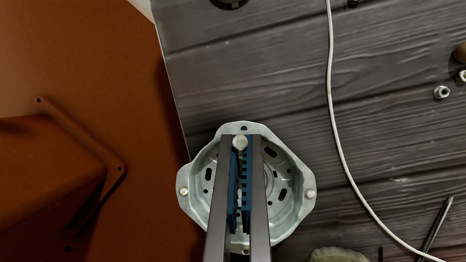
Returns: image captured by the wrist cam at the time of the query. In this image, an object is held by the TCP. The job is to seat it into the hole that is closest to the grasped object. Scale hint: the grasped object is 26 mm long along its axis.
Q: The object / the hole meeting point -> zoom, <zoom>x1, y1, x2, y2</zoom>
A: <zoom>200, 80, 300, 180</zoom>
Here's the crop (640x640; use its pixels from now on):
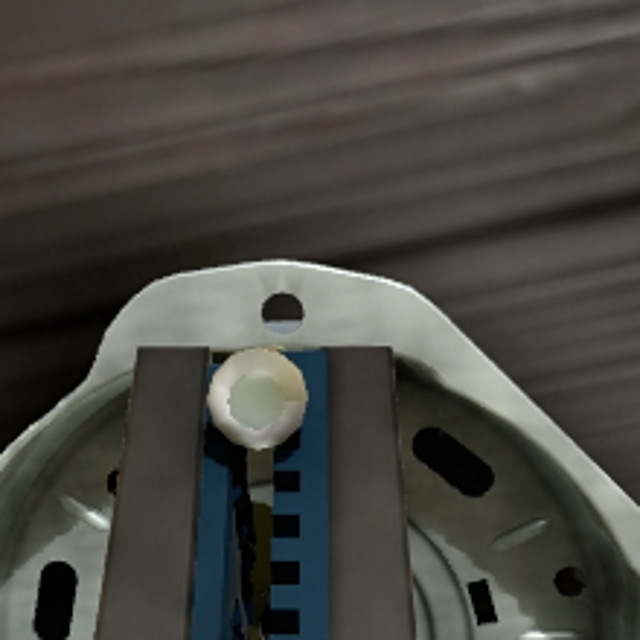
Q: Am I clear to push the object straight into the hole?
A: Not yet. Swing the object's tail end 5° toward the bottom of the picture, pivoting on its leading end. Then slide it straight in.
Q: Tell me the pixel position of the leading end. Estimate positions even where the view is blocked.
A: (270,366)
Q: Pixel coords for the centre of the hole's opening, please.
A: (282,313)
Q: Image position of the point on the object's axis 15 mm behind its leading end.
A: (263,384)
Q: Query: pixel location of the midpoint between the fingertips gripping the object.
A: (268,444)
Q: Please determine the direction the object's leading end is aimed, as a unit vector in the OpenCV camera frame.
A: [0.08, -0.07, 0.99]
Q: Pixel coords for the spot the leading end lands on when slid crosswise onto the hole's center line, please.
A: (266,365)
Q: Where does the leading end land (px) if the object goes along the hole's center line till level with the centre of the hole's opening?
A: (285,314)
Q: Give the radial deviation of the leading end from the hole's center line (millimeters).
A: 0.3
